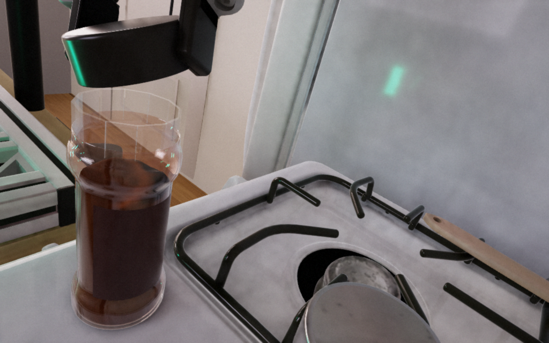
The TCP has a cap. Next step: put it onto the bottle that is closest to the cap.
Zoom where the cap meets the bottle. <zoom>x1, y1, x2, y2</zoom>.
<zoom>40, 0, 270, 230</zoom>
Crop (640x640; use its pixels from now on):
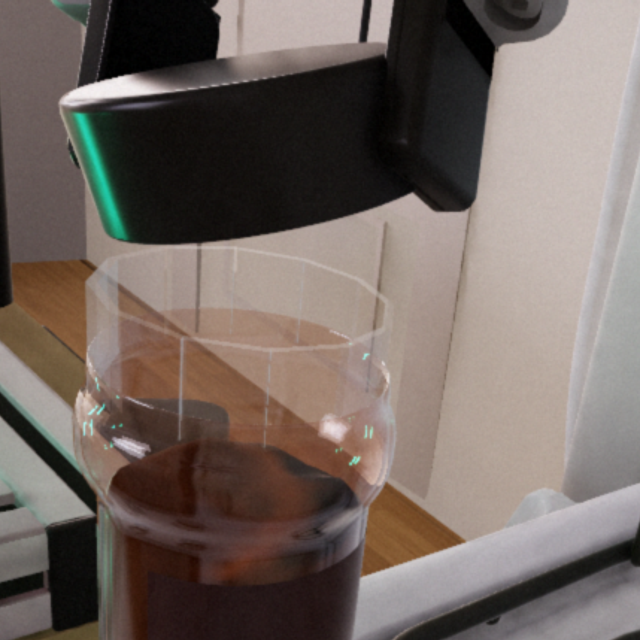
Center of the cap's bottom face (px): (277, 196)
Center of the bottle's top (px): (251, 293)
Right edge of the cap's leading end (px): (435, 168)
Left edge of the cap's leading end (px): (106, 226)
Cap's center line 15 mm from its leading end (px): (247, 95)
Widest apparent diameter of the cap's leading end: 336 px
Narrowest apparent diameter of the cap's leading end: 64 px
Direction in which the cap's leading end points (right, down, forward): [0.11, 0.86, 0.50]
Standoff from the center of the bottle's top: 13.2 mm
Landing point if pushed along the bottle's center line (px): (271, 276)
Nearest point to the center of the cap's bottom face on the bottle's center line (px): (255, 209)
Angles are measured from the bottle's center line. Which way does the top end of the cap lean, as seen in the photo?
Left
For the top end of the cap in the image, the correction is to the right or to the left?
right
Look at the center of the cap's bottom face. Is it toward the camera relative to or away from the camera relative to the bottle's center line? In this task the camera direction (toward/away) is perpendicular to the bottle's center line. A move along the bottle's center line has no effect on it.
Away
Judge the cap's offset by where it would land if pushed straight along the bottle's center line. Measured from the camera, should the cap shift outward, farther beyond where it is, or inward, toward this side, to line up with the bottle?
Inward
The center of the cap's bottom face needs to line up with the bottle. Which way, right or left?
Left
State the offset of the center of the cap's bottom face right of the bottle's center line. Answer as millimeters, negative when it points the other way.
+2.9
